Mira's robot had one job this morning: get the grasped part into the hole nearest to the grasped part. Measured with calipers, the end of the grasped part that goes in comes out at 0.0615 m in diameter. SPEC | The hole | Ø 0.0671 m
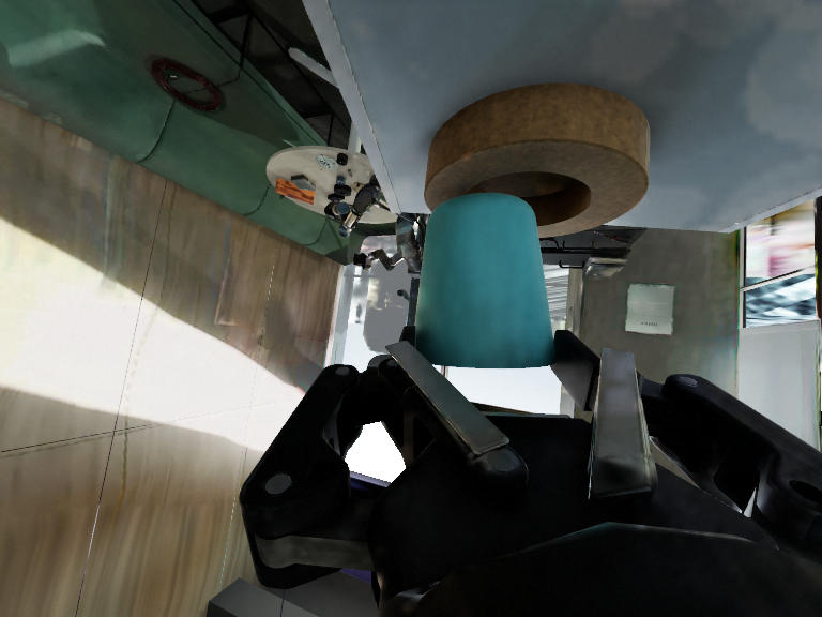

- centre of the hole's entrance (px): [523, 204]
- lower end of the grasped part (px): [479, 207]
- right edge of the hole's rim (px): [589, 204]
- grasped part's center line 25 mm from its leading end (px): [479, 251]
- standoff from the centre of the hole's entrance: 4.0 mm
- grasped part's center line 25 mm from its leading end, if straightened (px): [475, 250]
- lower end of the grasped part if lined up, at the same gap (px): [522, 211]
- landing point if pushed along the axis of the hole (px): [479, 200]
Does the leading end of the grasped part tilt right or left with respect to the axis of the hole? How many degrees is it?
5° left
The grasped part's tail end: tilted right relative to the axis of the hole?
yes
